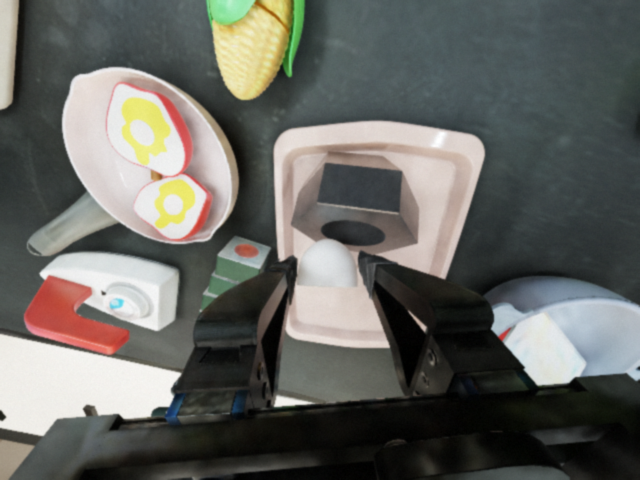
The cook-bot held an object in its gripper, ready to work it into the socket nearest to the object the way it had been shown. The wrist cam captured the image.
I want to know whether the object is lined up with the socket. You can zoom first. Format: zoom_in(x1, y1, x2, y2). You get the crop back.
zoom_in(200, 150, 410, 360)
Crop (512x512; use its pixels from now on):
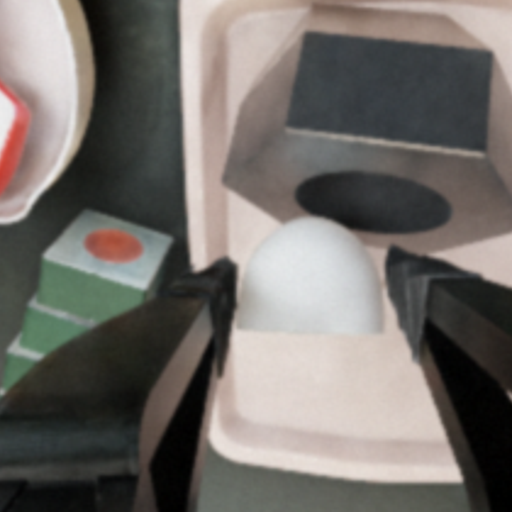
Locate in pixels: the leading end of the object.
[312, 217]
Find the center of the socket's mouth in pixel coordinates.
[370, 206]
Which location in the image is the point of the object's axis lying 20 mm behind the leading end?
[310, 292]
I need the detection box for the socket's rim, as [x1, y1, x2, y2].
[294, 171, 452, 233]
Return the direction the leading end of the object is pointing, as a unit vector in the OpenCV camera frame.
[0.03, -0.98, 0.18]
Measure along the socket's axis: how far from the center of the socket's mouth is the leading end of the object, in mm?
4.1 mm
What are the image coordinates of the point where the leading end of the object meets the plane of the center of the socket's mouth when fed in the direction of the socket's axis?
[315, 203]
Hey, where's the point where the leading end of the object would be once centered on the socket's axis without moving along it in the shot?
[368, 221]
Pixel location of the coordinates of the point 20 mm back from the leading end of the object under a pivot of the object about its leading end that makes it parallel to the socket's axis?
[299, 289]
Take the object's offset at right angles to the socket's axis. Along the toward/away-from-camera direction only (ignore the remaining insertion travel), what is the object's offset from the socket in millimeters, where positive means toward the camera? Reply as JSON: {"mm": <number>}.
{"mm": -4.0}
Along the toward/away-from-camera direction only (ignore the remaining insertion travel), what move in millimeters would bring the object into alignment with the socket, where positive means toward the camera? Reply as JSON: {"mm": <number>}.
{"mm": 4.0}
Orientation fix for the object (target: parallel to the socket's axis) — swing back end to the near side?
yes
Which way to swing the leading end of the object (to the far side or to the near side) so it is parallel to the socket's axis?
far side
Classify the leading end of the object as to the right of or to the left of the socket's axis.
left
